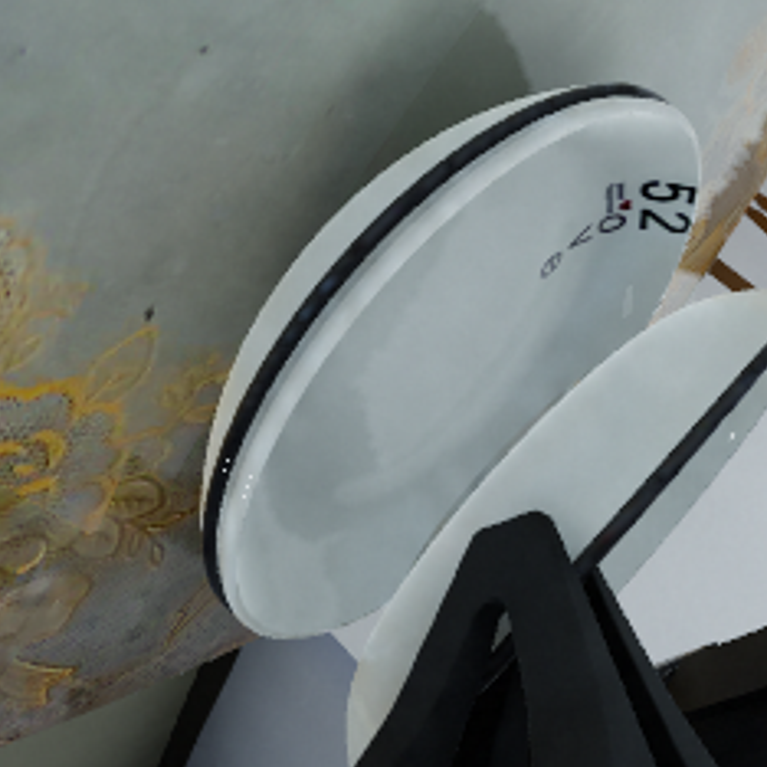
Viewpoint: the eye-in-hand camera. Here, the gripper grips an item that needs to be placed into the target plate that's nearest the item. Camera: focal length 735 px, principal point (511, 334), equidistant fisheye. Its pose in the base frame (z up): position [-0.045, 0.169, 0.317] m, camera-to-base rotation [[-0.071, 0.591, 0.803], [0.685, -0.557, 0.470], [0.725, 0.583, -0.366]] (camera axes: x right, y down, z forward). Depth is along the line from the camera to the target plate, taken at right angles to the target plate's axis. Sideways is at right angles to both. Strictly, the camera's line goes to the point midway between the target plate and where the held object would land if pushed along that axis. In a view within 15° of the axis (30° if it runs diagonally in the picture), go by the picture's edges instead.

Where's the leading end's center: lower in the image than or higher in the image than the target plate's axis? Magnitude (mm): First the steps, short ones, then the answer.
Leading end at (523, 492), target plate at (505, 402)
Gap along the axis ≈ 18.5 mm
Pushed straight in, it lands at (476, 450)
Its miss has a component of 55.6 px toward the bottom of the picture
Scale that way ≈ 3.56 px/mm
Offset = 55.6 / 3.56 = 15.6 mm
Answer: 15.6 mm lower
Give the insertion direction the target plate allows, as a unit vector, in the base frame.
[0.00, 0.00, -1.00]
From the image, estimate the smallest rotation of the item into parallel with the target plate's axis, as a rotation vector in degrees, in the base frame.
[0, 0, 0]
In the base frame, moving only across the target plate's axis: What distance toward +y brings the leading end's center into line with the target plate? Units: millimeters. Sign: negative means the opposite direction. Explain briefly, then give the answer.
Move toward the bottom of the picture ≈ -15.6 mm, along [0.40, -0.92, 0.00]
Move further from the camera ≈ -9.1 mm, along [0.92, 0.40, 0.00]
y: -15.6 × -0.92 + -9.1 × 0.4 = 10.7 mm
Answer: 10.7
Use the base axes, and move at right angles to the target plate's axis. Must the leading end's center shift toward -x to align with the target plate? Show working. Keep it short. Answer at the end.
Move toward the bottom of the picture ≈ -15.6 mm, along [0.40, -0.92, 0.00]
Move further from the camera ≈ -9.1 mm, along [0.92, 0.40, 0.00]
x: -15.6 × 0.4 + -9.1 × 0.92 = -14.6 mm
Answer: Yes
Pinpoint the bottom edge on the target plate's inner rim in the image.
(301, 630)
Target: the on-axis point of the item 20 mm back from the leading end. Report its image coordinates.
(576, 539)
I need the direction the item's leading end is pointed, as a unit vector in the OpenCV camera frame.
[-0.72, -0.59, 0.36]
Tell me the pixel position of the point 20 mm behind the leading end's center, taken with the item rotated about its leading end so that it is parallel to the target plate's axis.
(577, 539)
